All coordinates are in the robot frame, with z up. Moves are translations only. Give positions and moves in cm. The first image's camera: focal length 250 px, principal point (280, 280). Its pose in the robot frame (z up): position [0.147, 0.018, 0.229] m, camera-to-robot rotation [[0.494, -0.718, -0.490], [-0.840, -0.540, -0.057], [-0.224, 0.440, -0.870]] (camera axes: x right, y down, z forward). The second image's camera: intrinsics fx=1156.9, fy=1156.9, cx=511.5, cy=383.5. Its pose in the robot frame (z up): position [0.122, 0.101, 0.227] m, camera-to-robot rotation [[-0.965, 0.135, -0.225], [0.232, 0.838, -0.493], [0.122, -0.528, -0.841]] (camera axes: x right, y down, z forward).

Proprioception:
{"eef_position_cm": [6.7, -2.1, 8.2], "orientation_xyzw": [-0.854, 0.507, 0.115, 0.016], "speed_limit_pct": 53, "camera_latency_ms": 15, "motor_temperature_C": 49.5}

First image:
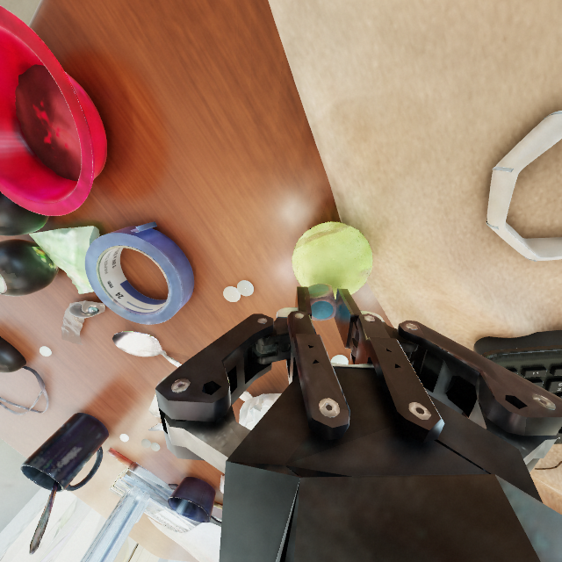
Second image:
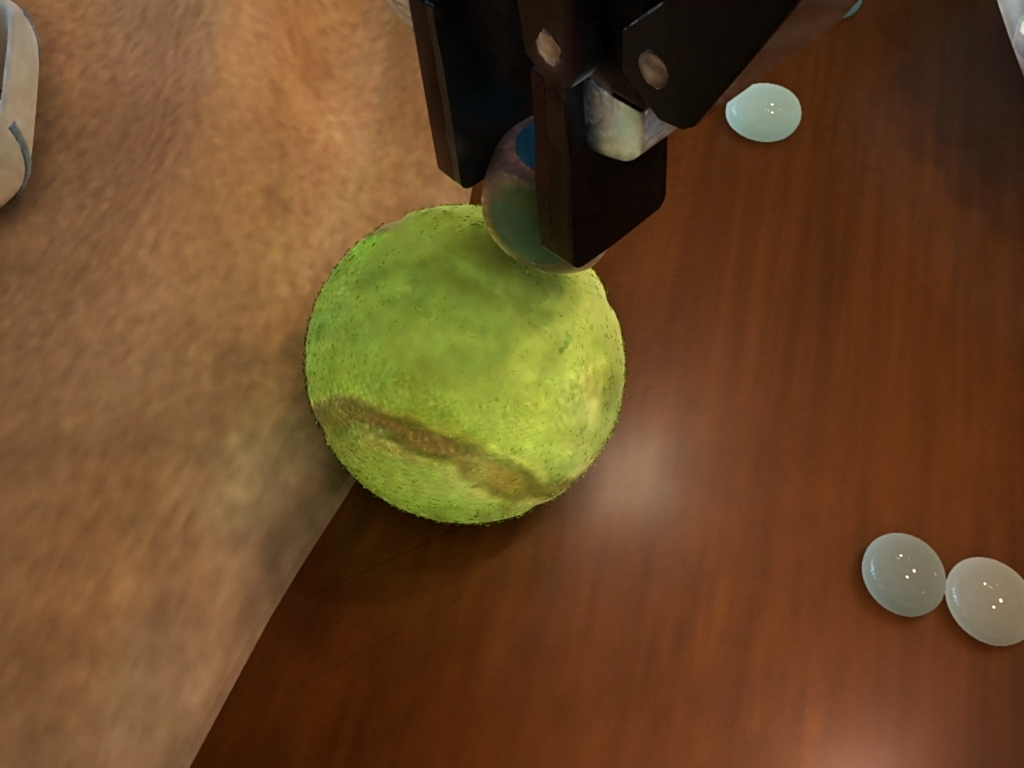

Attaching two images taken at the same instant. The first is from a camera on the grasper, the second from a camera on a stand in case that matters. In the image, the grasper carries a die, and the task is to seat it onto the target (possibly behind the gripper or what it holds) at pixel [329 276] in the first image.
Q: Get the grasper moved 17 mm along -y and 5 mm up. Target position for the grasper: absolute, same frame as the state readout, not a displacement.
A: [6.7, -3.8, 8.7]
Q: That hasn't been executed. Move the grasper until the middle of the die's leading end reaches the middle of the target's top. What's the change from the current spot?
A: [1.4, 0.1, -0.6]
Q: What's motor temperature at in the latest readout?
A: 49.5 C
